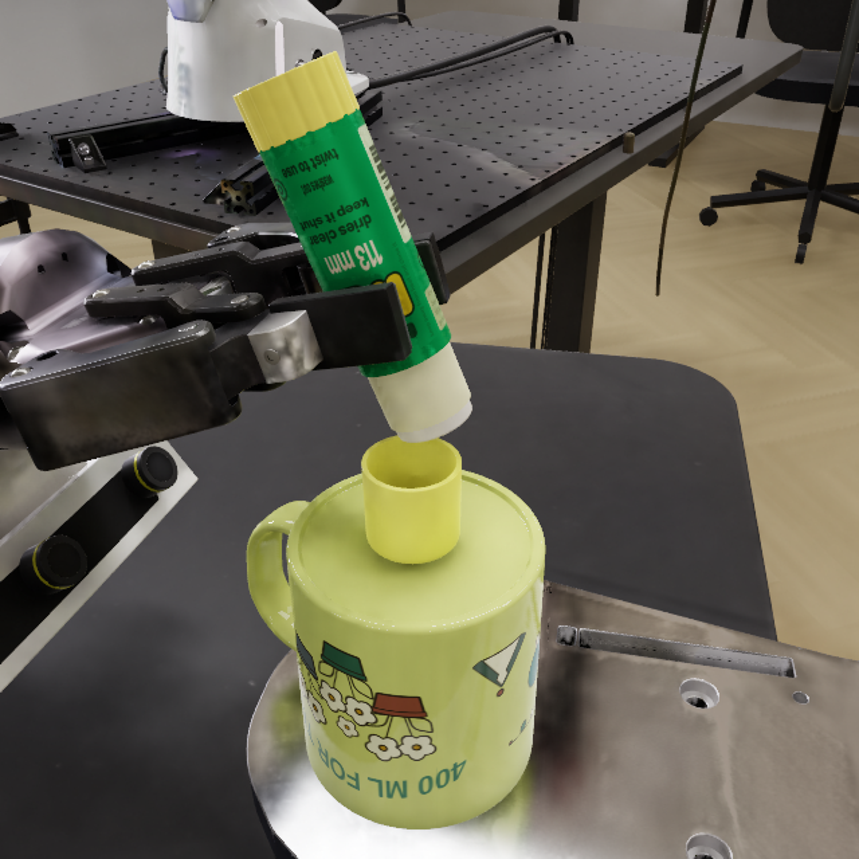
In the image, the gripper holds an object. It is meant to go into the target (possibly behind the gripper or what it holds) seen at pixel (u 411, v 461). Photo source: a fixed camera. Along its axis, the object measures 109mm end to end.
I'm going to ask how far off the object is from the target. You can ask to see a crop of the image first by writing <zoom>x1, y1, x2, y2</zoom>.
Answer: <zoom>180, 110, 700, 630</zoom>
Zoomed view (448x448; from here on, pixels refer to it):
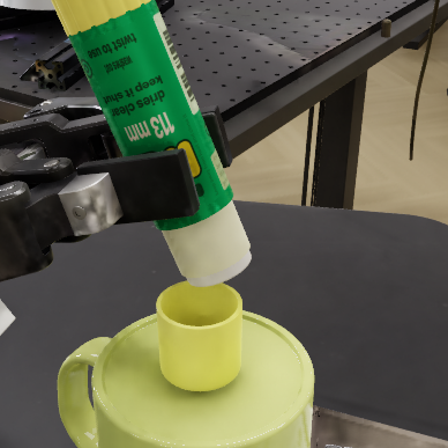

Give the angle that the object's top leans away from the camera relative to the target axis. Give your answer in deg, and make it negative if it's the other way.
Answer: 9

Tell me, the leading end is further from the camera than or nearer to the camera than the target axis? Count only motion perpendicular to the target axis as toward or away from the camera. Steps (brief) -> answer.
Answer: Leading end at [220, 269], target at [199, 303]
Gap along the axis ≈ 7.9 mm
Pushed straight in, it lands at [220, 287]
Its miss has a component of 15.0 px further from the camera
Scale that way ≈ 1.57 px/mm
Offset = 15.0 / 1.57 = 9.6 mm
So: Further

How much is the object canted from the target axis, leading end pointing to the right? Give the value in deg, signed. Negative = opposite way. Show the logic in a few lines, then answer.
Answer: Leading end at [220, 269]
50 mm back along its center line: [165, 143]
If it were straight, that would be at [219, 140]
The difference has a component of 54.0 px to the left
At about 3.01 px/mm, that's 54.0 / 3.01 = 17.9 mm
Its top leans asin(17.9 / 50) = 21° that way, so its leading end points to the right
So: 21

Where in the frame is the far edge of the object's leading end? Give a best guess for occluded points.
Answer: [221, 255]

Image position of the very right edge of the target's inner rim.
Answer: [238, 302]

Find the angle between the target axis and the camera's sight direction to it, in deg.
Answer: 55 deg

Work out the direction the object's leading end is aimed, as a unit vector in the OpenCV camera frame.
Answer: [0.37, 0.85, 0.38]

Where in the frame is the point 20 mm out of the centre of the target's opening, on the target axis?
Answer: [198, 255]

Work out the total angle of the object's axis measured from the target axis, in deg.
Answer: 23 deg
